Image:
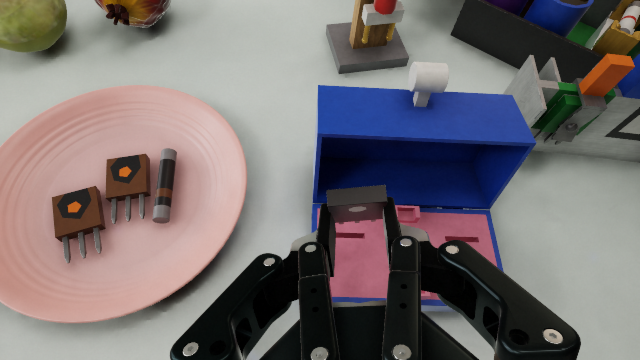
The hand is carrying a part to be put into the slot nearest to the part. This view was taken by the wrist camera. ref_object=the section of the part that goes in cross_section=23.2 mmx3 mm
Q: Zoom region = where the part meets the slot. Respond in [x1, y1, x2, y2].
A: [290, 170, 400, 280]
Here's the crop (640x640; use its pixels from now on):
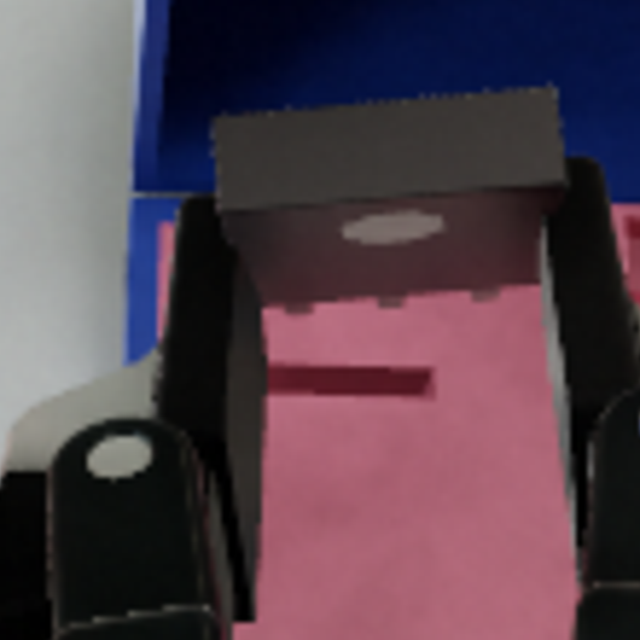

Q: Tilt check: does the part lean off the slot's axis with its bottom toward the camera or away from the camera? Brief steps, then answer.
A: If it were straight, the part would be seen about 24° from end-on
It's seen about 14° from end-on
Its upper end leans 24 - 14 = 10° toward the camera, so its bottom points away from the camera
Answer: away

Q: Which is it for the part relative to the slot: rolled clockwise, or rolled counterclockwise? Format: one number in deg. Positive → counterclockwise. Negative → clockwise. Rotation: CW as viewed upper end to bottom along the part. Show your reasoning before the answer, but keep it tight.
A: Across its bottom, its midline runs from (291, 311) to (489, 295)
Matched to the slot, that would run from (291, 304) to (490, 302)
So it's rolled about 4° counterclockwise
Answer: 4

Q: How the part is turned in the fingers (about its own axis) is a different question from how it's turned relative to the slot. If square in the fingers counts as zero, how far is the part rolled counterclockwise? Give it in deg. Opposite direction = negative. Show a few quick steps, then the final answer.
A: Across its bottom, its midline runs from (291, 311) to (489, 295)
Square in the fingers, that would run from (291, 309) to (490, 297)
So it's rolled about 1° counterclockwise
Answer: 1

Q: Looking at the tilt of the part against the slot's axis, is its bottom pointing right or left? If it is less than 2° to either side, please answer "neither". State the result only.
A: right

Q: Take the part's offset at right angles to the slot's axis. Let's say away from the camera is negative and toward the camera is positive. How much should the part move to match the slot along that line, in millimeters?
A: -3.4 mm

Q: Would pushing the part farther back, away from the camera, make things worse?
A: No

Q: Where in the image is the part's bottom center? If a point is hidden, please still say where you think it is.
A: (390, 303)

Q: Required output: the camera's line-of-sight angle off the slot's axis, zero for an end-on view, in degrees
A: 22

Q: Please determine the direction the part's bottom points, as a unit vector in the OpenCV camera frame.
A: [0.10, 0.35, 0.93]

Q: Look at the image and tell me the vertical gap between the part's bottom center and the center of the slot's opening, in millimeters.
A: 34.5

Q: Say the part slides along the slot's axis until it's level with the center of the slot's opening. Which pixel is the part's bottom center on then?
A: (350, 413)

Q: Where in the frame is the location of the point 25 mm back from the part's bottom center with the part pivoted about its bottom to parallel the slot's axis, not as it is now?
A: (425, 205)
